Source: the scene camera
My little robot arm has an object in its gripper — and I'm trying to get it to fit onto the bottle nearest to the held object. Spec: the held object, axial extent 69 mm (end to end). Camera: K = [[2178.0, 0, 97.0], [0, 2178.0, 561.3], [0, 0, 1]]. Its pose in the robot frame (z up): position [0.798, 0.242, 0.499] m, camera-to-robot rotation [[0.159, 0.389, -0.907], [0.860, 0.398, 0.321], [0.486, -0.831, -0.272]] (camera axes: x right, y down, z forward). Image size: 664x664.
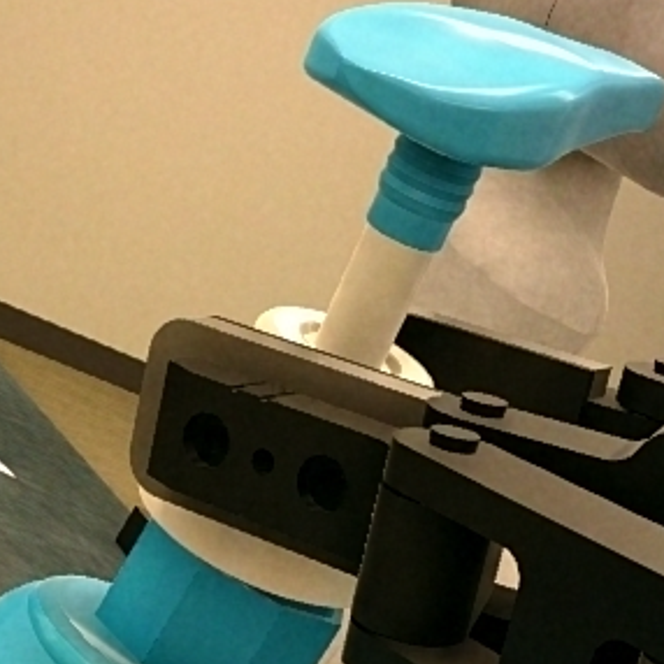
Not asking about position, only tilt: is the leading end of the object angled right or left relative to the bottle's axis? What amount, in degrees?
right, 6°

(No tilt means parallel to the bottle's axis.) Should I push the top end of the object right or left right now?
Right

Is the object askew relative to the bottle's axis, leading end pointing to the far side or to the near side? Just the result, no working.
far side

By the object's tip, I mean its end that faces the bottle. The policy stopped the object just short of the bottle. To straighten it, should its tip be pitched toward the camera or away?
Its tip should be pitched toward the camera.

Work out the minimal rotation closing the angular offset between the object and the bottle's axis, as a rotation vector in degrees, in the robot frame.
[-9, -7, 0]

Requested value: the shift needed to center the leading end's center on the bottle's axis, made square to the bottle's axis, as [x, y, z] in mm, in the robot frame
[-0.1, 0.3, 0.0]

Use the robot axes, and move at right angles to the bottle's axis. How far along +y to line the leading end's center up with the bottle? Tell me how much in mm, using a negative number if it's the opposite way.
0

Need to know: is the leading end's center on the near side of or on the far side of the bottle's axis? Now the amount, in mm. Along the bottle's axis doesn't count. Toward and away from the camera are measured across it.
0 mm
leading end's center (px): [266, 531]
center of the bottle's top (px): [251, 559]
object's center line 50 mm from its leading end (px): [427, 181]
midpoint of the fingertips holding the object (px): [290, 396]
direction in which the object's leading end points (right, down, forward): [-0.35, 0.83, 0.42]
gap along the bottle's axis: 4 mm
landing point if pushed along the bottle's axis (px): [249, 558]
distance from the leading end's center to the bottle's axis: 0 mm
